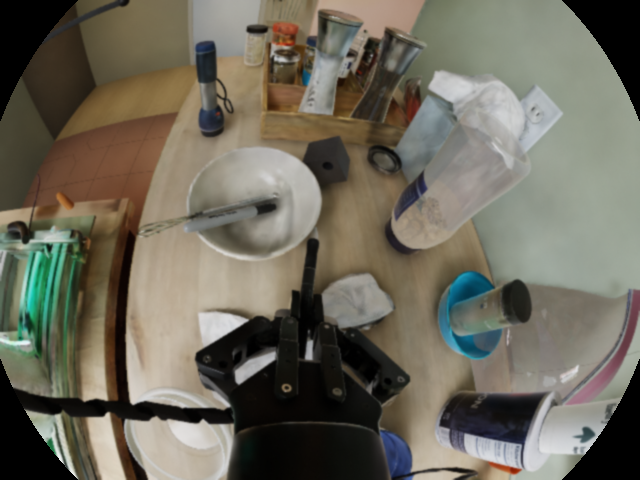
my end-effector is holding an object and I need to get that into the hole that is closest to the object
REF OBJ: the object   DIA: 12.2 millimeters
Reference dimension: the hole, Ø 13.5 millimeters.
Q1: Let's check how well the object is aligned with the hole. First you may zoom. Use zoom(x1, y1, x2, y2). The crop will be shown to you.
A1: zoom(230, 150, 380, 300)
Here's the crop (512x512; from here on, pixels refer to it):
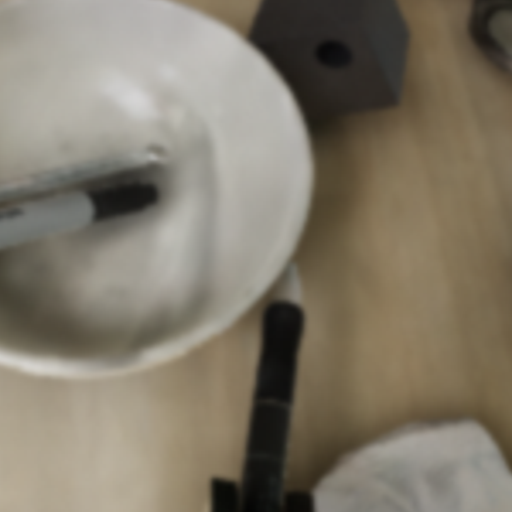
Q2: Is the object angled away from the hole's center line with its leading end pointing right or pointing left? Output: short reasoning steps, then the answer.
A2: Leading end at (291, 264)
50 mm back along its center line: (269, 425)
If it were straight, that would be at (256, 423)
The difference has a component of 13.1 px right
At about 3.79 px/mm, that's 13.1 / 3.79 = 3.5 mm
Its tail end leans asin(3.5 / 50) = 4° that way, so its leading end points left
Final answer: Left
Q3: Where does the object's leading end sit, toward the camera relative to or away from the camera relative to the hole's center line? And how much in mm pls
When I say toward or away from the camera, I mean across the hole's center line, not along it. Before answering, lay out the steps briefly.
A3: Leading end at (291, 264), hole at (333, 54)
Gap along the axis ≈ 92.9 mm
Pushed straight in, it lands at (339, 47)
Its miss has a component of 8.2 px toward the camera
Scale that way ≈ 1.97 px/mm
Offset = 8.2 / 1.97 = 4.2 mm
Final answer: Toward, 4.2 mm
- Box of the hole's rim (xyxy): [315, 41, 352, 68]
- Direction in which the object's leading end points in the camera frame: [0.11, -0.87, 0.47]
